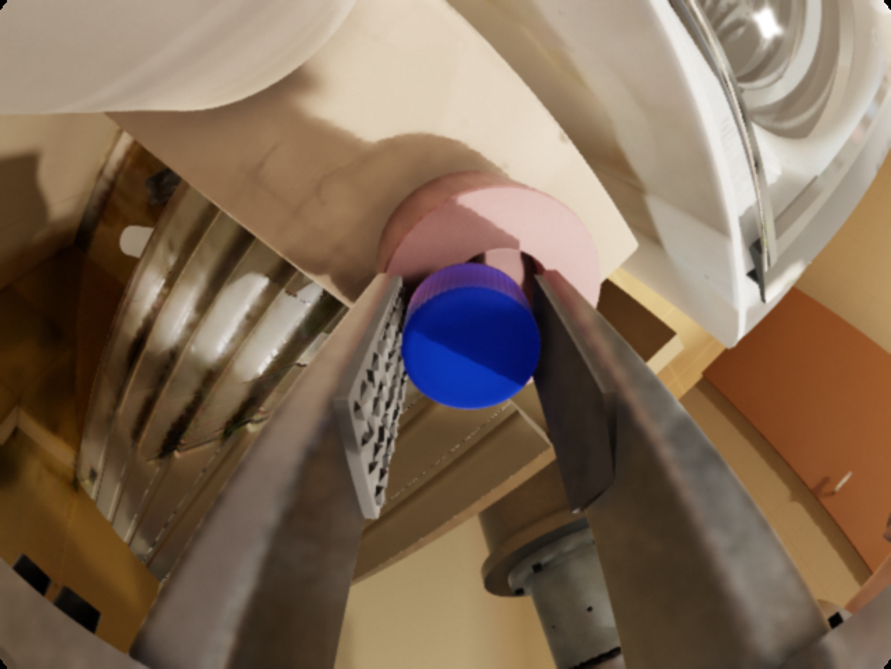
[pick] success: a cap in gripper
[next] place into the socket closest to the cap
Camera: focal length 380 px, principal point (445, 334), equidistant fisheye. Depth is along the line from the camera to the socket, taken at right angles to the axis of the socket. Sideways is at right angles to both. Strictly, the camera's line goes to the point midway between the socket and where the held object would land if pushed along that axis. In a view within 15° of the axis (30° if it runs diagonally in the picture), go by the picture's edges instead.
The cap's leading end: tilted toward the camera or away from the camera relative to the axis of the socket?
away
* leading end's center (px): (468, 321)
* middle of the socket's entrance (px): (498, 304)
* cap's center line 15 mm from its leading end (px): (470, 352)
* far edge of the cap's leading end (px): (495, 367)
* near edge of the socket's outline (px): (472, 257)
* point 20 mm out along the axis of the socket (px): (525, 343)
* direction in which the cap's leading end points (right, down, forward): [0.03, -0.47, 0.88]
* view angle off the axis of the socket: 32°
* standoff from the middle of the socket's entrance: 6.3 mm
